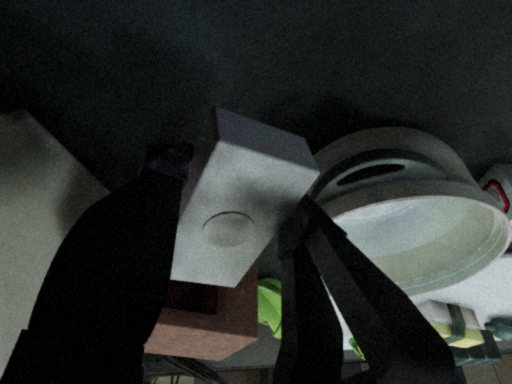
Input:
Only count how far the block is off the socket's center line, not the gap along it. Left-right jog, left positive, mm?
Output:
1.2 mm

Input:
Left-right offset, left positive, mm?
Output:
-1.2 mm

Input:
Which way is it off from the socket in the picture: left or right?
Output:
Right

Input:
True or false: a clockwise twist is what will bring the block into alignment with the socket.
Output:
True

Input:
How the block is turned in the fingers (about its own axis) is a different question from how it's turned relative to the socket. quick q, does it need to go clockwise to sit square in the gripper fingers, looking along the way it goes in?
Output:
yes

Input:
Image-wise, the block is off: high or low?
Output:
High

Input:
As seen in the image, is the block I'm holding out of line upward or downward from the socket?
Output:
upward

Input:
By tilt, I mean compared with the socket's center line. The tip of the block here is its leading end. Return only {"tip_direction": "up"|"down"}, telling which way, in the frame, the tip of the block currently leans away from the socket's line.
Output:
{"tip_direction": "down"}

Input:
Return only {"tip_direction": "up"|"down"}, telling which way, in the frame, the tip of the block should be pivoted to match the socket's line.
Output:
{"tip_direction": "up"}

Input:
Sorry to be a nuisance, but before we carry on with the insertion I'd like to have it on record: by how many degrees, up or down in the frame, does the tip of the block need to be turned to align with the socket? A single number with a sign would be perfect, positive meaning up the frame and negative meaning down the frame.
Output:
+11°
